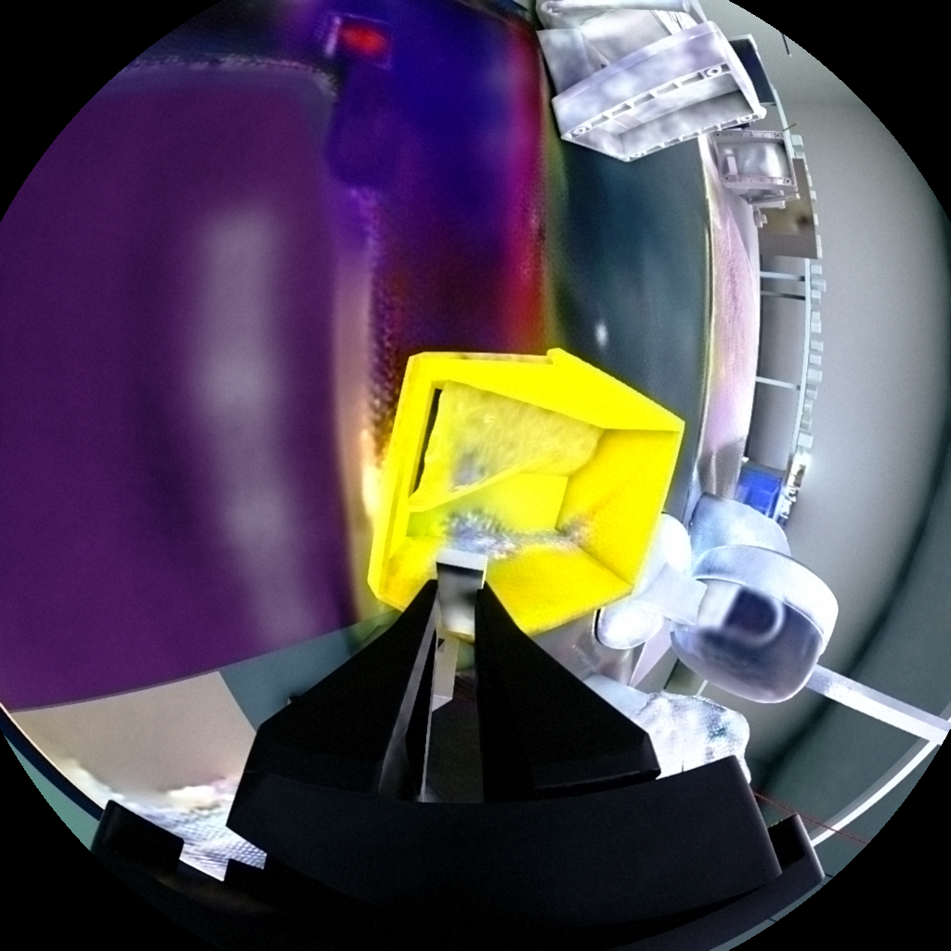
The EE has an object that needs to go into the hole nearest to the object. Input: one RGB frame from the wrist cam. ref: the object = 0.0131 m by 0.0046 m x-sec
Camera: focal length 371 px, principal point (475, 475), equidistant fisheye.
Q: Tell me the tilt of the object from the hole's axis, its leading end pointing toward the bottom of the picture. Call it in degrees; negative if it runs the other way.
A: -3
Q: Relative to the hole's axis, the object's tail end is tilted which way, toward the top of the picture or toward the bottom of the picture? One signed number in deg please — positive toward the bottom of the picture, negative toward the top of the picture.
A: 3
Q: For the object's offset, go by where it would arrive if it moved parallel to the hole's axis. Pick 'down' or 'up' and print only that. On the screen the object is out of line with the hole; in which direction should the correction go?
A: up
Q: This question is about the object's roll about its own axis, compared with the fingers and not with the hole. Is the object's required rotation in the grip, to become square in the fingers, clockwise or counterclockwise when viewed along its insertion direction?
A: Counterclockwise
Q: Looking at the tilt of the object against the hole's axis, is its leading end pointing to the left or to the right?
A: Right
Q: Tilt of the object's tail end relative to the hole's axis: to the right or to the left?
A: Left
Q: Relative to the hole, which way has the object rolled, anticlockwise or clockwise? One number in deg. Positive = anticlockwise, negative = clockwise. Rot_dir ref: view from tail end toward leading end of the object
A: -5
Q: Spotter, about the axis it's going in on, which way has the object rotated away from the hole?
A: Clockwise
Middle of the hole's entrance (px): (428, 642)
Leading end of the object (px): (459, 626)
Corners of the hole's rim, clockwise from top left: (412, 631), (445, 639), (443, 653), (409, 645)
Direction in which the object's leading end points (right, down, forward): [-0.05, 0.67, 0.74]
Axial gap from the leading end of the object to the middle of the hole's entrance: 28.0 mm
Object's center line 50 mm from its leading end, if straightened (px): (508, 563)
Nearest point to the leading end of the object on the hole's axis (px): (442, 620)
